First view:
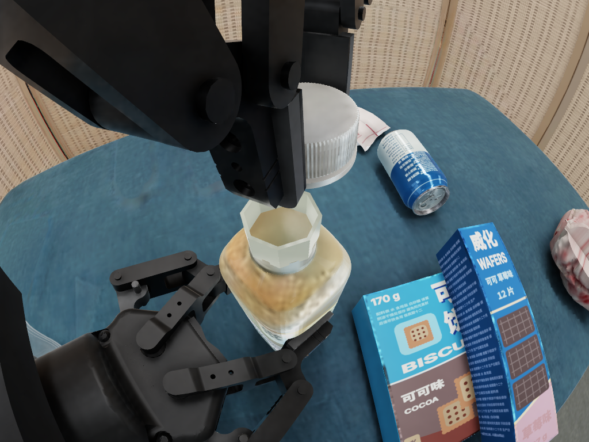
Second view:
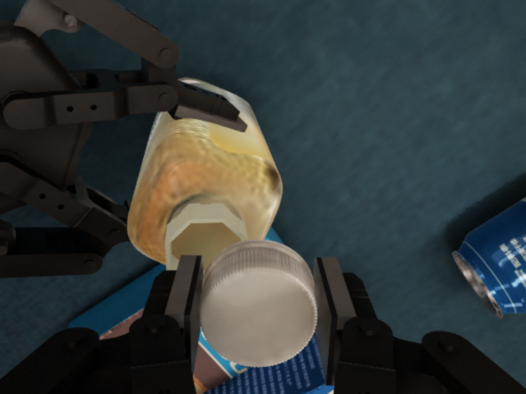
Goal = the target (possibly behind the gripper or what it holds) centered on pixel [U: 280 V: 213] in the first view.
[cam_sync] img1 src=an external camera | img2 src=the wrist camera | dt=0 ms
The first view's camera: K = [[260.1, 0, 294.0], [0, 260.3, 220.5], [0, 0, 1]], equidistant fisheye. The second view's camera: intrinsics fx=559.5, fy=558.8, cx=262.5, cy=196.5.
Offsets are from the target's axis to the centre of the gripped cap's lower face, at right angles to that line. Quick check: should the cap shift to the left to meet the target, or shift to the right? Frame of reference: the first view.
It should shift to the left.

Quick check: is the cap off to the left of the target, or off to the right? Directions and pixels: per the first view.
It's off to the right.

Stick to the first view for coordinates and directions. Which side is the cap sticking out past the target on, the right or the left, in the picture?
right

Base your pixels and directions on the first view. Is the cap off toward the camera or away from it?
away

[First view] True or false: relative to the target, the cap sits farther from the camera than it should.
True

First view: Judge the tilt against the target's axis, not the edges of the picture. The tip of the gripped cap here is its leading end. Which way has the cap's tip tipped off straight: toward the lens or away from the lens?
Away from the lens, by 4.4°.

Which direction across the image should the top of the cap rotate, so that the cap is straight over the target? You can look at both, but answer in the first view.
Right

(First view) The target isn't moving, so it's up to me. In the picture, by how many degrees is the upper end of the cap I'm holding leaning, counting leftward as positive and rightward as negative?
3.2°

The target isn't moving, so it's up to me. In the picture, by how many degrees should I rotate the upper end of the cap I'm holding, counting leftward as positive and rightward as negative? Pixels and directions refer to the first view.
-3.2°
